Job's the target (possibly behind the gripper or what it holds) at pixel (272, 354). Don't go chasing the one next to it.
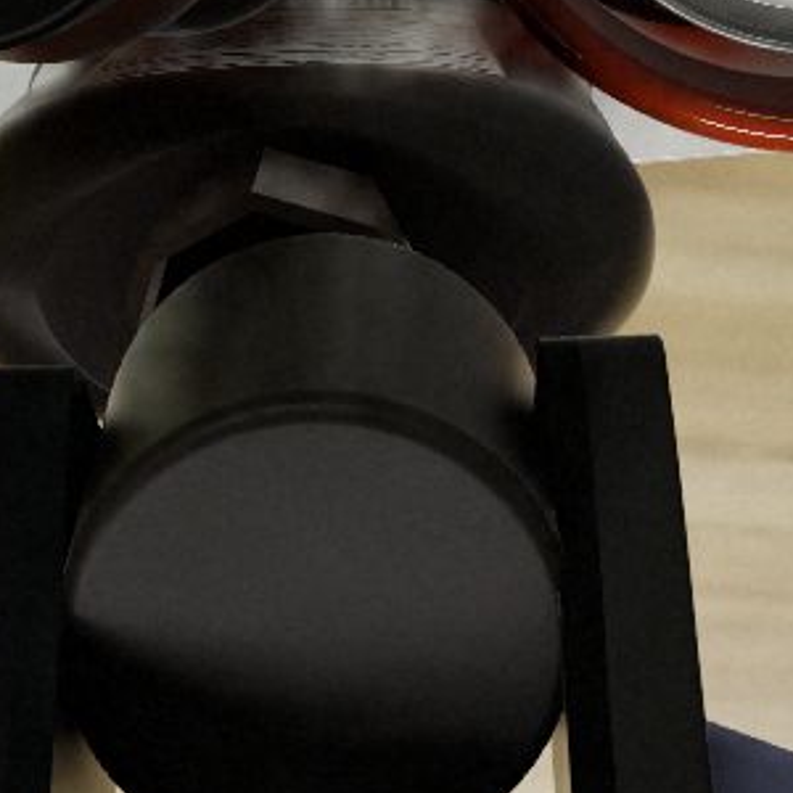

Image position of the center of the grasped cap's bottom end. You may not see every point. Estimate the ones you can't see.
(324, 444)

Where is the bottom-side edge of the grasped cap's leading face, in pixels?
(325, 646)

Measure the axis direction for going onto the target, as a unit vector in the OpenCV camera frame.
[0.00, -0.10, 0.99]

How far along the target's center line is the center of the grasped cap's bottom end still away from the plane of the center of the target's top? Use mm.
Hard to tell when looking along the axis: about 4 to 20 mm. A look from the side would settle it.

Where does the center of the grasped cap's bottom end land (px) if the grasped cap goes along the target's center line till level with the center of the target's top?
(328, 382)

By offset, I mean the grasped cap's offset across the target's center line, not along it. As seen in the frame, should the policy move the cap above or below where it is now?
Above

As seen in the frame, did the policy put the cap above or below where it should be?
Below

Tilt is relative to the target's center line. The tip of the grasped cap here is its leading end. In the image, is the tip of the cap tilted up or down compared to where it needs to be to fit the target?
up
